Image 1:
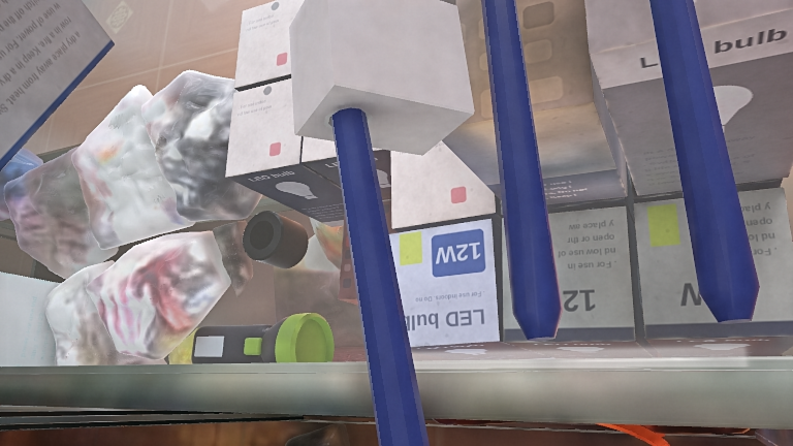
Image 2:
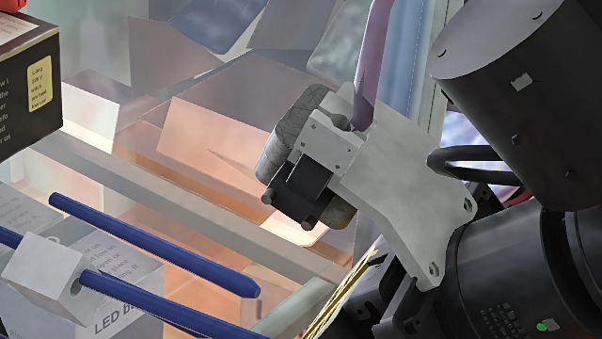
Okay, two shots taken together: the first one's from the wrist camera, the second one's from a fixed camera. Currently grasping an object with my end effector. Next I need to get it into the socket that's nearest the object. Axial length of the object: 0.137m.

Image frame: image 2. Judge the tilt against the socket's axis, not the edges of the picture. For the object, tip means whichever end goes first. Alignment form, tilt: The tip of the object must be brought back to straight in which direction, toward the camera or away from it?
The tip must be brought back 4° away from the camera.
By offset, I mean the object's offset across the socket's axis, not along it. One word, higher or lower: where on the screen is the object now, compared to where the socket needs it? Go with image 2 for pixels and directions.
higher
